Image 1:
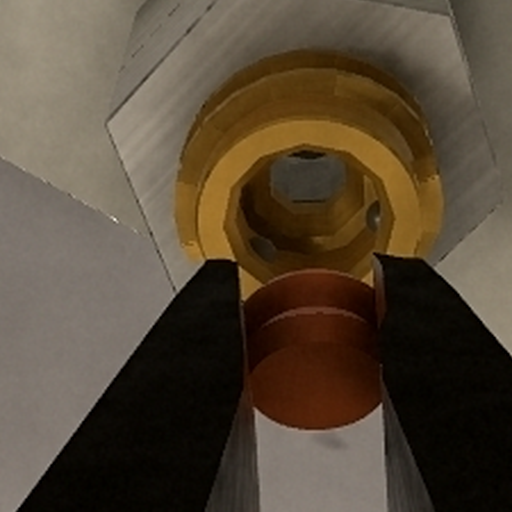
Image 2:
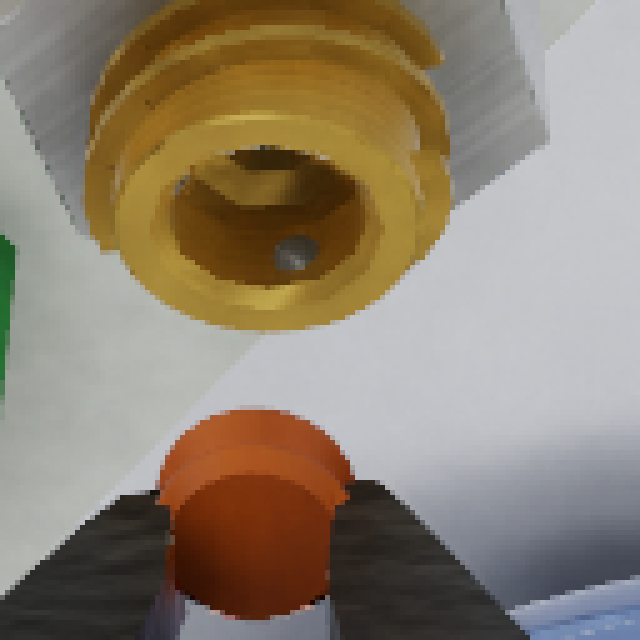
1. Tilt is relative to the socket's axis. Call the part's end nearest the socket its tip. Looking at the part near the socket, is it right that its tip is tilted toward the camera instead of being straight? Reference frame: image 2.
No
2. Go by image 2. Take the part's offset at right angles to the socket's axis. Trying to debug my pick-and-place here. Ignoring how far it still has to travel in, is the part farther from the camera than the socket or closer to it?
Farther
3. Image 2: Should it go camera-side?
Yes.
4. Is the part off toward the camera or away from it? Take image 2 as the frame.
away
